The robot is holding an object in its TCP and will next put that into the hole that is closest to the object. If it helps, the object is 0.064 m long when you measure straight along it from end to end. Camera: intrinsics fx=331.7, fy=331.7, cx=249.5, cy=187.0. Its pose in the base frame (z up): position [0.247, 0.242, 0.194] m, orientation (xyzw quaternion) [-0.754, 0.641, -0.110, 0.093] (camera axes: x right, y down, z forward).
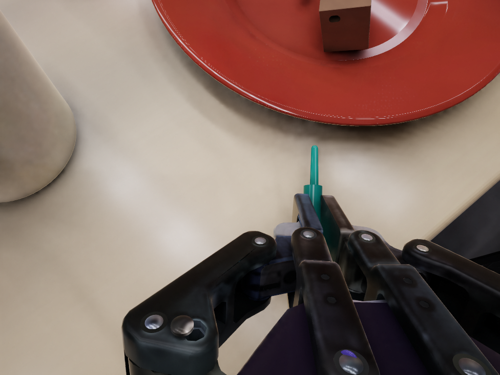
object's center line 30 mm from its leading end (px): [313, 201]
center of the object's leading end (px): [314, 145]
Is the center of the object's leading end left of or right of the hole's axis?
left
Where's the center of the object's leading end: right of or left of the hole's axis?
left
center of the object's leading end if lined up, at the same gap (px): [321, 146]
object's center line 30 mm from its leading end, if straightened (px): [308, 199]
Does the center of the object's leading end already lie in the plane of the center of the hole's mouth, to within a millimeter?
no
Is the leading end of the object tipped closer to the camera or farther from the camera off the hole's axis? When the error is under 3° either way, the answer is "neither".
closer
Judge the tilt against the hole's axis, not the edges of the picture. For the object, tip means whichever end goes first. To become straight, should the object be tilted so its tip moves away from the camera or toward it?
It should be tilted so its tip moves away from the camera.
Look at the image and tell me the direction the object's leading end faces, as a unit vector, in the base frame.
[0.99, 0.11, 0.10]
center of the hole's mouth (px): [334, 18]
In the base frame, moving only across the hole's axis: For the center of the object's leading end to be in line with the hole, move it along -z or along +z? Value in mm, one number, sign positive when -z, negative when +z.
-1.0
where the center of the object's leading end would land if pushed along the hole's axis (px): [328, 19]
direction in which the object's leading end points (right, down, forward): [0.05, -0.98, 0.18]
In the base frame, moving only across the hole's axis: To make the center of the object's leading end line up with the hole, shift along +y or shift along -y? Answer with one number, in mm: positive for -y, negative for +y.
3.5
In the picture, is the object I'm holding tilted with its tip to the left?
Yes
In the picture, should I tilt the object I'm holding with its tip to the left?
No
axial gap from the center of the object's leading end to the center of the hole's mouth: 83.9 mm
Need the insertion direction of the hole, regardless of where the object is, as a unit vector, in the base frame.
[1.00, 0.00, 0.00]
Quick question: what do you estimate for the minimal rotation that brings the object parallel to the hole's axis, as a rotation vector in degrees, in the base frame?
[0, 6, -6]
